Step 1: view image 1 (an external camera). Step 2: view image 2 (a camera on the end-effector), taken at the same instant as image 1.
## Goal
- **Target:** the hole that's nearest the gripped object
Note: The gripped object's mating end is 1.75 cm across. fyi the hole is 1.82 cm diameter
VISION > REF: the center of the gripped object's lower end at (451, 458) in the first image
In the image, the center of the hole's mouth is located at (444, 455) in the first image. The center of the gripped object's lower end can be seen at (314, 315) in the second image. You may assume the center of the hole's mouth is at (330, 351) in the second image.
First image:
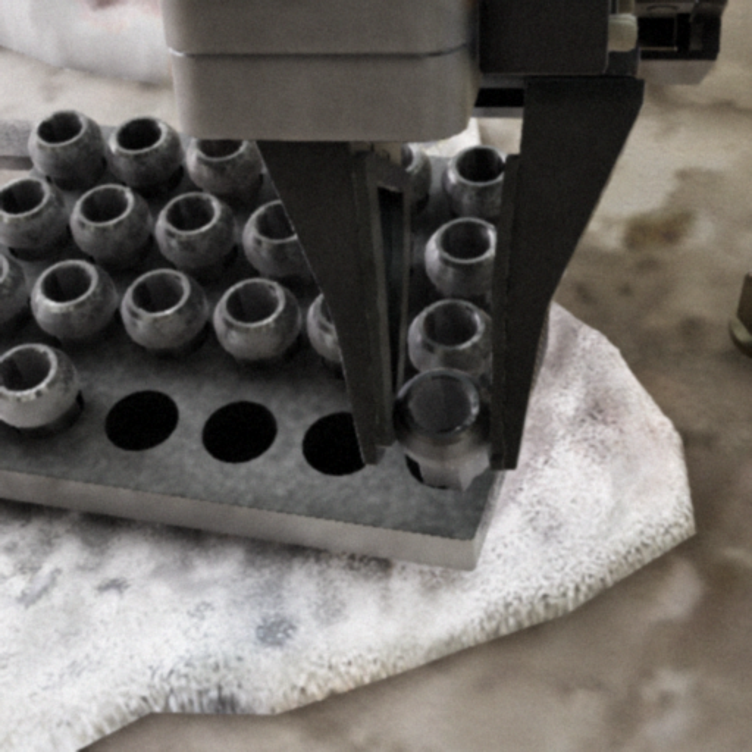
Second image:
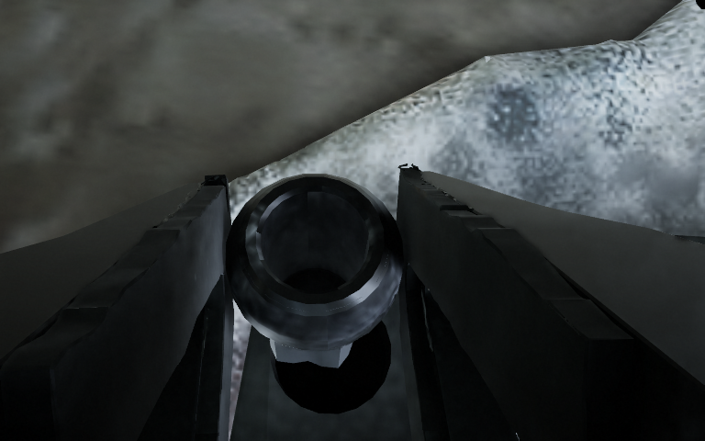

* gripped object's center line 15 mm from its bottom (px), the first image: (446, 431)
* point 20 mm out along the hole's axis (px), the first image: (440, 406)
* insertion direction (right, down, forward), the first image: [0.10, 0.61, 0.79]
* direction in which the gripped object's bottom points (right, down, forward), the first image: [0.13, 0.46, 0.88]
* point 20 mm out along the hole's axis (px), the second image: (332, 337)
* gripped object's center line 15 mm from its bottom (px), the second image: (314, 278)
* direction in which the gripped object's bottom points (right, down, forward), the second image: [-0.05, 0.42, 0.91]
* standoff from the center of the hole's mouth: 6.5 mm
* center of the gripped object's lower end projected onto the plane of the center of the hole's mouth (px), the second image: (314, 320)
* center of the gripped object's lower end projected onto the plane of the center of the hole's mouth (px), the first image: (452, 473)

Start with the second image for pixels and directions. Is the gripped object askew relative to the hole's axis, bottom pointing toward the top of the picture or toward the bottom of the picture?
down

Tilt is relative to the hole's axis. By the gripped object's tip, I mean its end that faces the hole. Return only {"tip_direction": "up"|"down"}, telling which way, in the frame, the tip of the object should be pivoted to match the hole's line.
{"tip_direction": "up"}

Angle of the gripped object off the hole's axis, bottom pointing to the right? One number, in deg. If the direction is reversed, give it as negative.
0

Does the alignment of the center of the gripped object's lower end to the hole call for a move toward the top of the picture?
no

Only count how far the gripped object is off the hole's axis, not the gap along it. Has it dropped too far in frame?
No

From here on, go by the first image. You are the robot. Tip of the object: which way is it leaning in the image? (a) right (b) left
a

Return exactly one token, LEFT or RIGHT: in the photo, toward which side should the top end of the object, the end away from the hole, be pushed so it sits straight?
RIGHT
